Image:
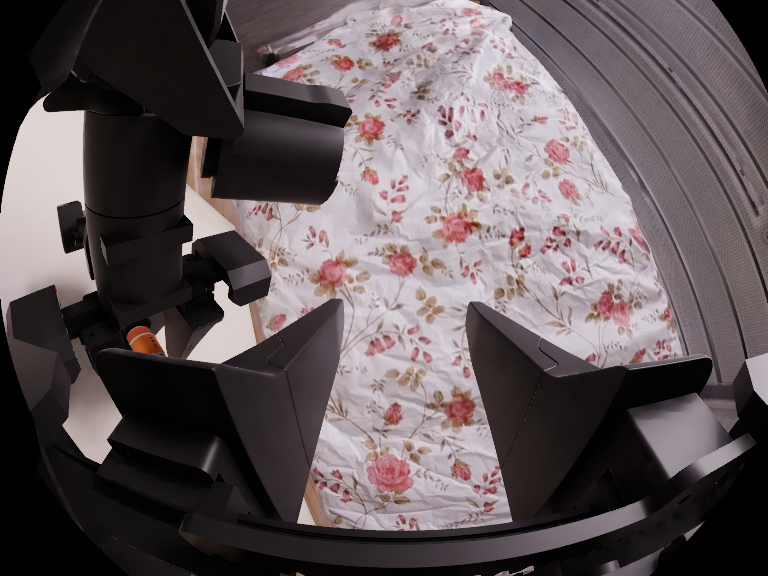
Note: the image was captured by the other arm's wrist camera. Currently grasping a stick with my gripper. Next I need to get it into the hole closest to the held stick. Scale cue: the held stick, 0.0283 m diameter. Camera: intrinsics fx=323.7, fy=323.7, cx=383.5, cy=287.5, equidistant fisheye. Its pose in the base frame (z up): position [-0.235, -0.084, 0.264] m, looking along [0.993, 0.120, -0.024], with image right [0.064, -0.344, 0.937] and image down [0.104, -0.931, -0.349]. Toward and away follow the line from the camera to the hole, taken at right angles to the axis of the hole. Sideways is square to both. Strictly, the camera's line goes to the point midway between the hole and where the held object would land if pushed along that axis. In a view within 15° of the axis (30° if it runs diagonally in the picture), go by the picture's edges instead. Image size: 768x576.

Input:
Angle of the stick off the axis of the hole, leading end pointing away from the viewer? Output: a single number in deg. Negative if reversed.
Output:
6
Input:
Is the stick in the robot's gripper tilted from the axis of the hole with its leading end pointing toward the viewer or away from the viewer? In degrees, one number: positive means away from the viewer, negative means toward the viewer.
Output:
6
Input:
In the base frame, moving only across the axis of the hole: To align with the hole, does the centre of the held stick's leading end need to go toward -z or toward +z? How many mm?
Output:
1.3 mm +z
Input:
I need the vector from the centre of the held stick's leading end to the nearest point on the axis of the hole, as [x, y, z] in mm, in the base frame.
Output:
[2.8, 0.4, 1.3]
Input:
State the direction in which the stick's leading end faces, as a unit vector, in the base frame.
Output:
[0.14, 0.87, -0.47]
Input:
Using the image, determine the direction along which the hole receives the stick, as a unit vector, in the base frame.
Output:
[0.06, 0.91, -0.40]
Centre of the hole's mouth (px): (137, 328)
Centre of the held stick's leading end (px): (137, 334)
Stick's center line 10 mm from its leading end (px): (141, 343)
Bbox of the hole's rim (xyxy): [123, 317, 151, 339]
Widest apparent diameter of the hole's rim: 31 px
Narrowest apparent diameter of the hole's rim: 17 px
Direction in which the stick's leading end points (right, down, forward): [-0.73, -0.63, 0.25]
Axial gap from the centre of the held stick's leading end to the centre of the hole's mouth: 6.0 mm
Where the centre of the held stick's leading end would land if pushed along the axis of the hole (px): (134, 329)
